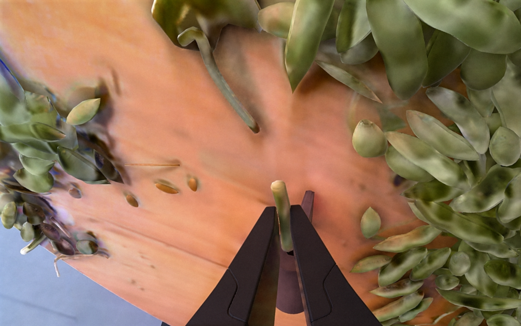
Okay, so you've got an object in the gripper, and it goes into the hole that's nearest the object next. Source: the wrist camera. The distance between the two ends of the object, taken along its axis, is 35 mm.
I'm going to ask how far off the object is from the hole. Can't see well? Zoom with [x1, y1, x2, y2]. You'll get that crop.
[210, 170, 320, 280]
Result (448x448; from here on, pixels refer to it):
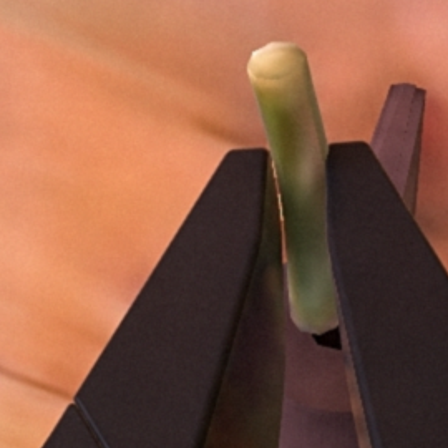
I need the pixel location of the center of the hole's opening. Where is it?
x=338, y=326
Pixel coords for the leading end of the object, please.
x=316, y=315
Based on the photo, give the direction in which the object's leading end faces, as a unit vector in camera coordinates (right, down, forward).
[0.15, 0.82, 0.55]
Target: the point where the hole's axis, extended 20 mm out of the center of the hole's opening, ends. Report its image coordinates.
x=343, y=195
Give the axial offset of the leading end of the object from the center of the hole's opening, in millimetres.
6.6
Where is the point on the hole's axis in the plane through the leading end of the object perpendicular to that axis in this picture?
x=340, y=286
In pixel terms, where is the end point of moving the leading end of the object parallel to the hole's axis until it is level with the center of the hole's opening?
x=315, y=356
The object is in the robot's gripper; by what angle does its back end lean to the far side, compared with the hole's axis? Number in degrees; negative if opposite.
-1
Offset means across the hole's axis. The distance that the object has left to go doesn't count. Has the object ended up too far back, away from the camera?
No
